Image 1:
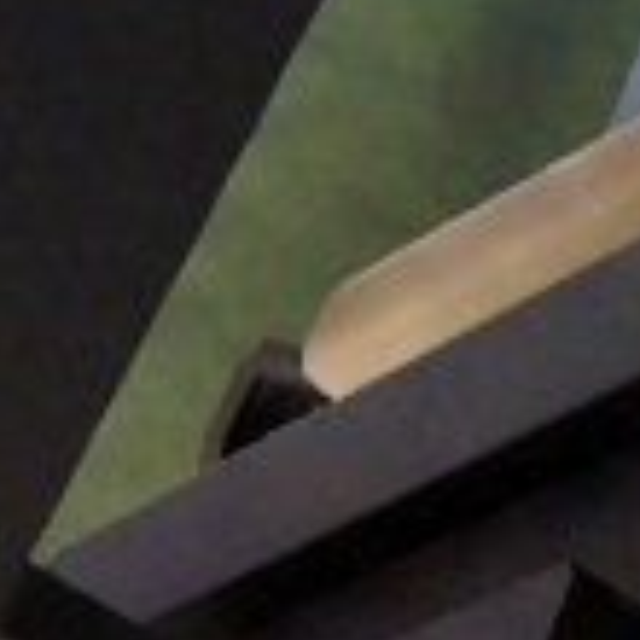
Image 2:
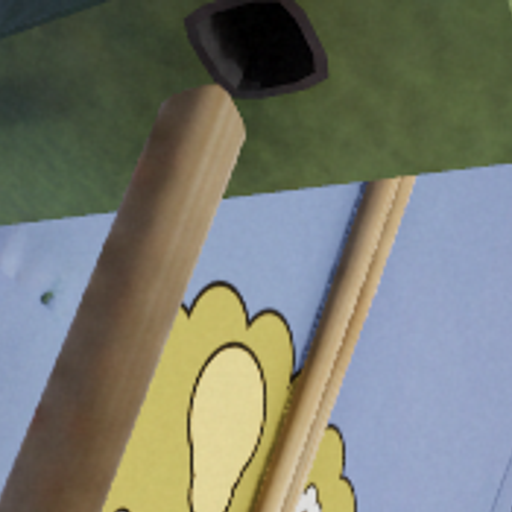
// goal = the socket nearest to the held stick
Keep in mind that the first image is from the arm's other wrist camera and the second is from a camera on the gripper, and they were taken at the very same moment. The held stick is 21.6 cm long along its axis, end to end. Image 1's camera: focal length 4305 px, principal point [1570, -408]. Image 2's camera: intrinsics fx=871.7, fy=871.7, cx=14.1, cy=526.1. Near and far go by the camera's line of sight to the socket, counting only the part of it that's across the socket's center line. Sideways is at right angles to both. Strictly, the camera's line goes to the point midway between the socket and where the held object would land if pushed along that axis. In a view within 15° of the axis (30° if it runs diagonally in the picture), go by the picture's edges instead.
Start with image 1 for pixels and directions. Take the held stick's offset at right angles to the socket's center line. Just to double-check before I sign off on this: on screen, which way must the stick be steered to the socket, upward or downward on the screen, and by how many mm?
Downward, 2 mm

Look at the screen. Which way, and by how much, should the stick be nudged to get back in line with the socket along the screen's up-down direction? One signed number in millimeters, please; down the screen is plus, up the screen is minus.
+2 mm

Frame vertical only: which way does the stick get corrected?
Toward the bottom

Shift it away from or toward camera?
Toward

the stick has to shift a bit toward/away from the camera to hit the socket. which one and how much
toward, 3 mm

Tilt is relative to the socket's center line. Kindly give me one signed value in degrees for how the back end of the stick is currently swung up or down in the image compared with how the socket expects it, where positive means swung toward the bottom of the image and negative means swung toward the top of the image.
+5°

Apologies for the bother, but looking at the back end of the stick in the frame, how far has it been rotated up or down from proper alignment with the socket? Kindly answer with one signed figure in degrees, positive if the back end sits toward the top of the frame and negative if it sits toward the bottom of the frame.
-5°
